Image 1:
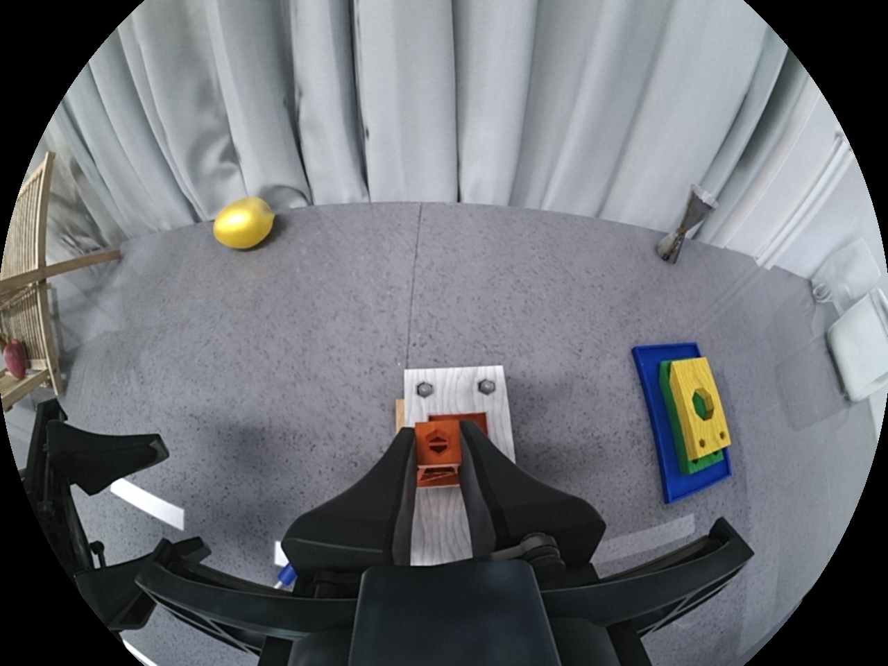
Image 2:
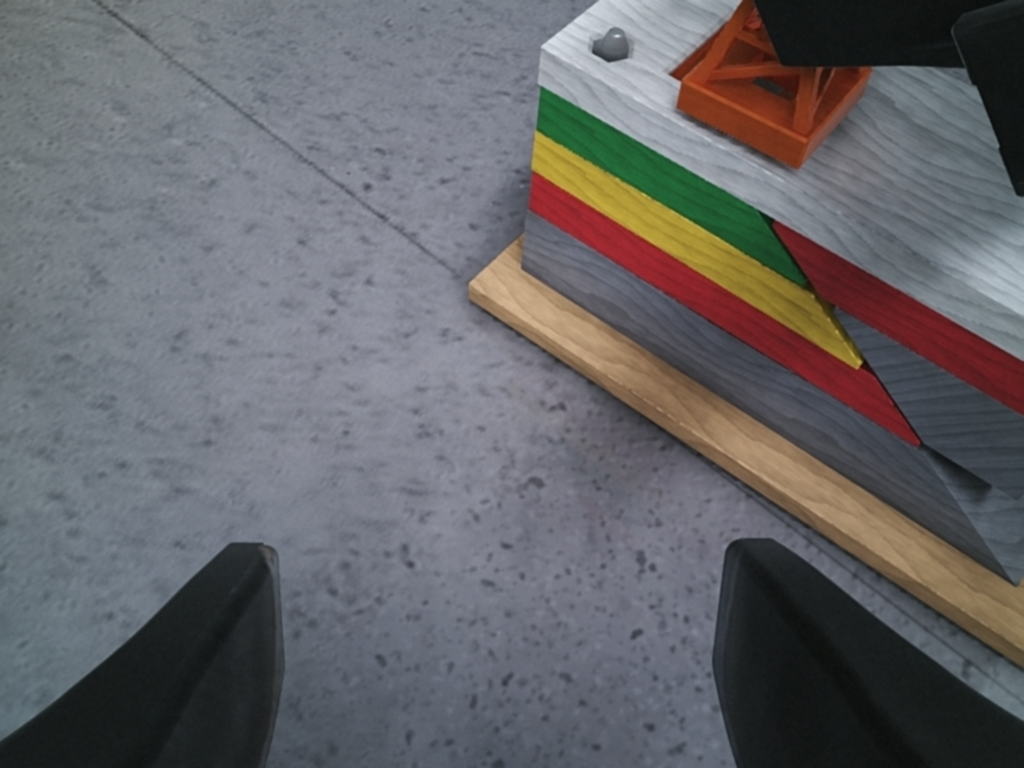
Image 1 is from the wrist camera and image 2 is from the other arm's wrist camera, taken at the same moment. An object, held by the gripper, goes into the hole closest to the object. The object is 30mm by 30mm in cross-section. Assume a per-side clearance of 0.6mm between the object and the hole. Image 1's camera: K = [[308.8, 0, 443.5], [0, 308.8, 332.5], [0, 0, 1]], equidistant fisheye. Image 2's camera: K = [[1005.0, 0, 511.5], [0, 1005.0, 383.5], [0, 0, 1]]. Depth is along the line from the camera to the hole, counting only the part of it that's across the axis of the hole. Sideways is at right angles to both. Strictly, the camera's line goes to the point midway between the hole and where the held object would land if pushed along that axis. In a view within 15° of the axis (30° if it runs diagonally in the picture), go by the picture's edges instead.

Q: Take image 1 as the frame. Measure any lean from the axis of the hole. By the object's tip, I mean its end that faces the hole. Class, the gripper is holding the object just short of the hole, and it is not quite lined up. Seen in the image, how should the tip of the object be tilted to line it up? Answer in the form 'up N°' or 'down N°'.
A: up 2°
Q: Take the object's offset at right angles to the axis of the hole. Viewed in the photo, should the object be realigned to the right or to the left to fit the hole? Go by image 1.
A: Right
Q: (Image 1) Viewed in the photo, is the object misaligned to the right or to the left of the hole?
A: Left
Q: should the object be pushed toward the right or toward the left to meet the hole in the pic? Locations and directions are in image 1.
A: toward the right
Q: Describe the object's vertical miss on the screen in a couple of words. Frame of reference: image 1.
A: Too far down
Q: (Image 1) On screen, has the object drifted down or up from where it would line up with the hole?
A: Down
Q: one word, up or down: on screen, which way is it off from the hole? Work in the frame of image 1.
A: down
